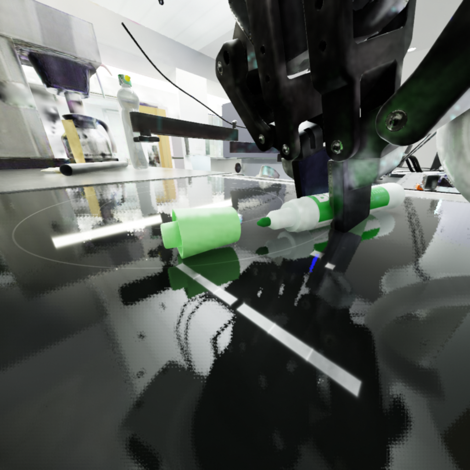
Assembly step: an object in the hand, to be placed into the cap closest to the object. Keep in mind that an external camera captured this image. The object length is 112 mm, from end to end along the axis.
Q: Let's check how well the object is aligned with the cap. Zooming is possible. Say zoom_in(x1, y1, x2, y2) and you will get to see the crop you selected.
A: zoom_in(200, 170, 320, 290)
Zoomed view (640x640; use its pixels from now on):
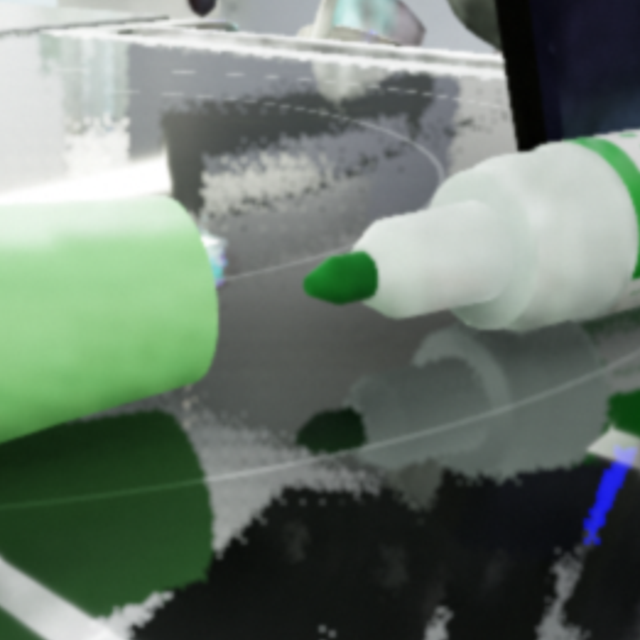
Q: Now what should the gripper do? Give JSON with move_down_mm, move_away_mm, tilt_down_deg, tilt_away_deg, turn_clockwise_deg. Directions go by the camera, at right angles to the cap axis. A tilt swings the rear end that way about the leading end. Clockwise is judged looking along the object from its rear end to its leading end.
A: {"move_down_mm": -1.6, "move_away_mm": -0.9, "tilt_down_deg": 1, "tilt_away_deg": 0, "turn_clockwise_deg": 0}
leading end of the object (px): [307, 286]
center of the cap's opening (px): [172, 290]
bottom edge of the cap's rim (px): [188, 375]
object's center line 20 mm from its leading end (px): [483, 249]
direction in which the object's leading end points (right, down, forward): [-0.89, 0.20, -0.41]
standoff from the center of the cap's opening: 13 mm
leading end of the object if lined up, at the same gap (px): [309, 266]
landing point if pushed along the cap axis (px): [171, 311]
